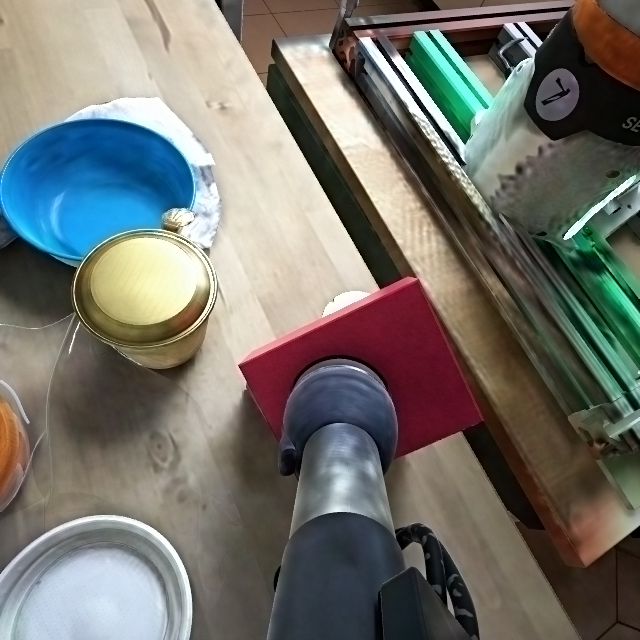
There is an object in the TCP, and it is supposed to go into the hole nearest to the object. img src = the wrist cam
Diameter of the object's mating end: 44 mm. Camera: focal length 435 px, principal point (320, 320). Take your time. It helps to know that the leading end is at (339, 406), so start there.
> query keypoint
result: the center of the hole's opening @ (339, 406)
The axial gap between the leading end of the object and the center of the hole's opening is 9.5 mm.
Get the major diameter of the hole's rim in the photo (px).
107 px
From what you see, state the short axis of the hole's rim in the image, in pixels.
101 px
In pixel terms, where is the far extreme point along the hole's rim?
(338, 457)
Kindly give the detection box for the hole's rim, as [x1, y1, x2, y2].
[286, 354, 393, 456]
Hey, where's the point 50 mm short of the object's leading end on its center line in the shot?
(340, 465)
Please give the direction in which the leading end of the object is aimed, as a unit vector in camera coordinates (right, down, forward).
[0.04, -0.17, 0.98]
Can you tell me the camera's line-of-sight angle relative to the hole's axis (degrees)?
19°
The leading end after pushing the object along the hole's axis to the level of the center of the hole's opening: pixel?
(340, 399)
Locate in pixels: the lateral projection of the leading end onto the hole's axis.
(339, 414)
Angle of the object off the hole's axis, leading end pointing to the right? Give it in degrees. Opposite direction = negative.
-1
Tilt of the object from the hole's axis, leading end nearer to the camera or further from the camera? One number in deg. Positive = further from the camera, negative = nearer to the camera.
-2
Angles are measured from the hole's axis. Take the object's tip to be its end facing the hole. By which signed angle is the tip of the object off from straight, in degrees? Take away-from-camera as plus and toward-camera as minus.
-2°
